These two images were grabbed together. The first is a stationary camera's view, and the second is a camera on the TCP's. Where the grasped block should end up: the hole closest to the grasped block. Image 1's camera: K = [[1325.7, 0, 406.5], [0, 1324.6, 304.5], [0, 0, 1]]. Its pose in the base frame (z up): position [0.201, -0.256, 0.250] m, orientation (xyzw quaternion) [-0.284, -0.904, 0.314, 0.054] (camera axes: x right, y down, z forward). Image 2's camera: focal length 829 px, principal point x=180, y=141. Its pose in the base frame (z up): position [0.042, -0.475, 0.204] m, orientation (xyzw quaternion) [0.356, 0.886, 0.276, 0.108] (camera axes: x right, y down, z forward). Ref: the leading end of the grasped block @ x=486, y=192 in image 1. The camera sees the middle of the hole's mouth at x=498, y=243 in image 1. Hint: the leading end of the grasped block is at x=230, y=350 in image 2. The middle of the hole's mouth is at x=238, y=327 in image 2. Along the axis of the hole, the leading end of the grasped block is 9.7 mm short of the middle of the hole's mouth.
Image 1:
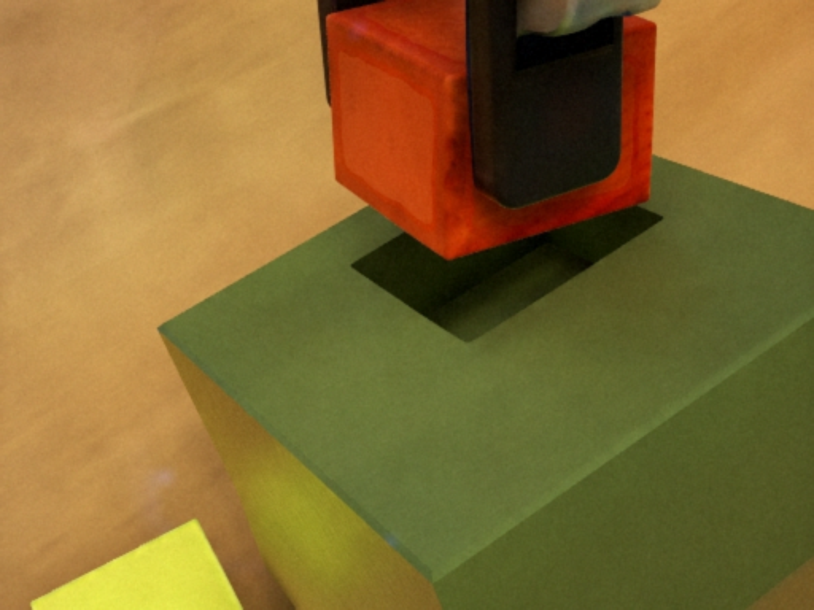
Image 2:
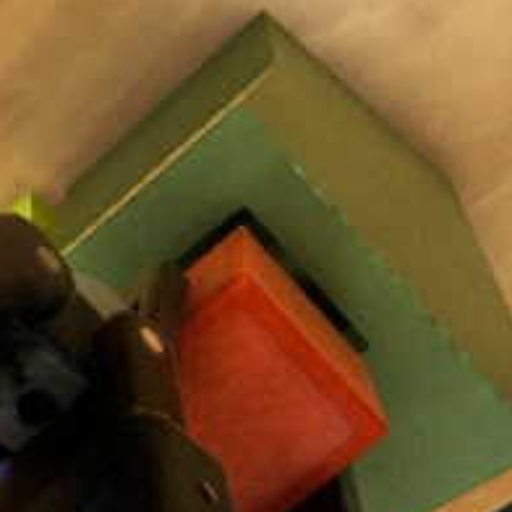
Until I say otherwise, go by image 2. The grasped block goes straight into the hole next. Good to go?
Not yet. Swing the grasped block's back end 10.5° left and 11.8° away from the camera, pivoting on its leading end. Then guide it straight in.
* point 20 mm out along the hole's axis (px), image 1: x=465, y=137
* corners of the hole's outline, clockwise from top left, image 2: x=115, y=308, x=244, y=204, x=372, y=347, x=233, y=439
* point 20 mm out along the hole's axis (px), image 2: x=216, y=378
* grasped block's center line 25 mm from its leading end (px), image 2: x=234, y=410
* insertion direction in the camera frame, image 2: [0.28, -0.28, 0.92]
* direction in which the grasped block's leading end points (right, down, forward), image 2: [0.04, -0.16, 0.99]
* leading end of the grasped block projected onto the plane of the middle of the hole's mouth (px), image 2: x=241, y=327
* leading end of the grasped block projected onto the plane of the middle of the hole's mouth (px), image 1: x=502, y=242
